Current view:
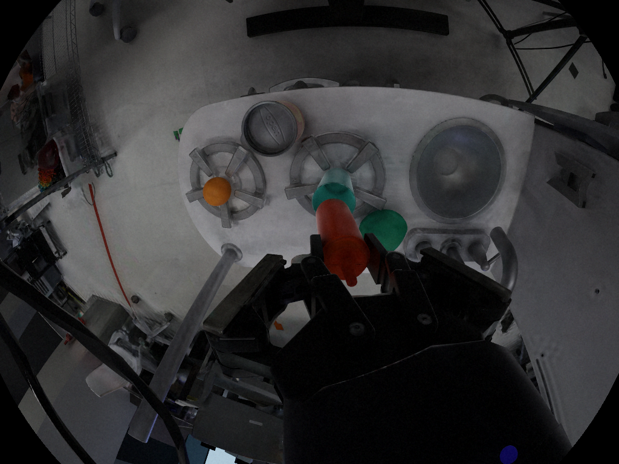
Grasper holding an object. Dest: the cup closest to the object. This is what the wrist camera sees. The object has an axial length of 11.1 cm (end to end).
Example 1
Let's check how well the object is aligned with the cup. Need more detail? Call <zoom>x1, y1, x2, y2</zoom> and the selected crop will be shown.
<zoom>210, 130, 410, 330</zoom>
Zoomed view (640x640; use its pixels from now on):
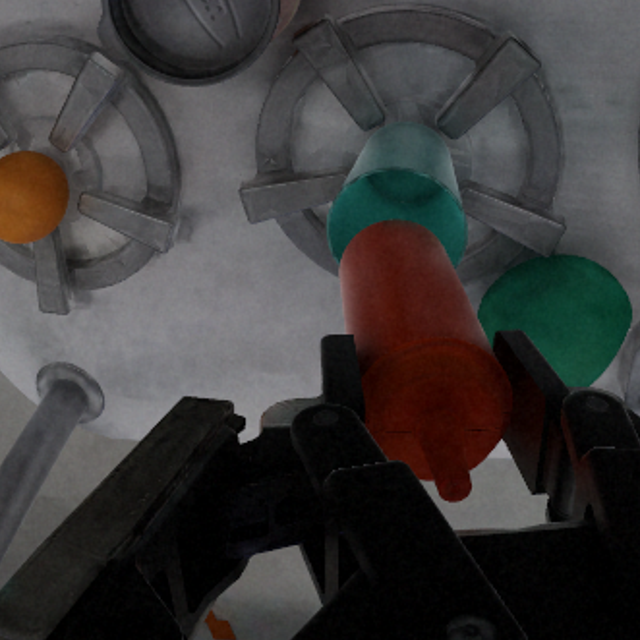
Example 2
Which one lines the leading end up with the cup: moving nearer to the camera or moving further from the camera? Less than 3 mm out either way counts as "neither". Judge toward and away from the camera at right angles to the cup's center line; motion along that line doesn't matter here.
neither
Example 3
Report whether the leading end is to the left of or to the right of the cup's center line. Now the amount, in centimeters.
Right, 0.1 cm
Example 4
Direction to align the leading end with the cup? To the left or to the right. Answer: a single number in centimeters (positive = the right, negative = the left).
-0.1
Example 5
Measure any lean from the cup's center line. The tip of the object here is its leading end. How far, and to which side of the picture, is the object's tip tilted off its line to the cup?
8.5° to the left
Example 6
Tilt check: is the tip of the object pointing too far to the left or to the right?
left
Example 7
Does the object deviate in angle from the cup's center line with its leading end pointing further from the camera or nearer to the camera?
Further
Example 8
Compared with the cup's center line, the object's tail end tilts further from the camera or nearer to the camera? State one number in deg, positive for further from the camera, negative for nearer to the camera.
-9.5
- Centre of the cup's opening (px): [396, 233]
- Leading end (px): [394, 271]
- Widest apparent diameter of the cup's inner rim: 135 px
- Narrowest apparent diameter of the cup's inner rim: 120 px
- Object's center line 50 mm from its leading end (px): [414, 340]
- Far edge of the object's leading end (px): [388, 321]
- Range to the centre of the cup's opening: 25.6 cm
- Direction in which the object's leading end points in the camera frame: [-0.01, -0.42, 0.91]
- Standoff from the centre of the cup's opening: 2.3 cm
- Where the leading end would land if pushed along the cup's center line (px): [398, 238]
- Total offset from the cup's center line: 0.2 cm
